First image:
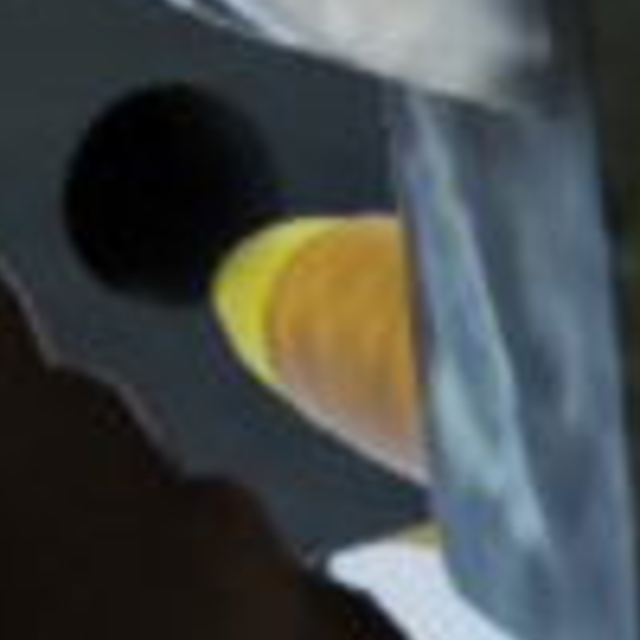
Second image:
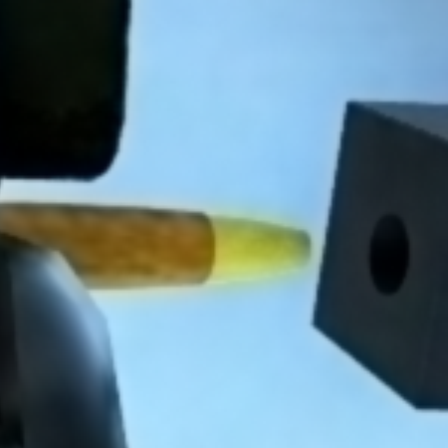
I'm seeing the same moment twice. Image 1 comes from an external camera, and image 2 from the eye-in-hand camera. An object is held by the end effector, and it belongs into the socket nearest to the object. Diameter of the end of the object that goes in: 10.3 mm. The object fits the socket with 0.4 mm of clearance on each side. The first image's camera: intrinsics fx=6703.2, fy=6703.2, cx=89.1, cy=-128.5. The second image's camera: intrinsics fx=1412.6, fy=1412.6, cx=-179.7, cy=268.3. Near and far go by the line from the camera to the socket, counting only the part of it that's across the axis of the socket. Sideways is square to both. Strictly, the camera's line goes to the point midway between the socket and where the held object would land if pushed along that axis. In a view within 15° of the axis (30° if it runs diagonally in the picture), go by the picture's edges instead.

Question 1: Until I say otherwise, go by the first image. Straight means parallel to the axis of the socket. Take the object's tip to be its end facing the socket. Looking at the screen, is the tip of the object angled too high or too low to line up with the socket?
Too low
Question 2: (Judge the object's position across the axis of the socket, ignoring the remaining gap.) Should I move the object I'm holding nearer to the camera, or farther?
I should move it nearer.
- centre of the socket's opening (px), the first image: (173, 196)
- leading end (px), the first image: (262, 289)
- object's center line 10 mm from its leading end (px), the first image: (331, 312)
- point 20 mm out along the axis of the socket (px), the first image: (300, 248)
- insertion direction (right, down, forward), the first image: [-0.28, -0.07, 0.96]
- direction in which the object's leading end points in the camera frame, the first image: [-0.30, -0.05, 0.95]
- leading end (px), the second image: (306, 249)
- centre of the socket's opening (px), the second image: (388, 254)
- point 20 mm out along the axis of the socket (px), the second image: (243, 250)
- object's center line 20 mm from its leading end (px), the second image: (163, 248)
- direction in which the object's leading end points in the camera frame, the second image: [1.00, 0.00, 0.09]
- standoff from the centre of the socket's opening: 9.7 mm
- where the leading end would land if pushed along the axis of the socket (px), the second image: (375, 251)
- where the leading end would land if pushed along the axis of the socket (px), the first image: (201, 263)
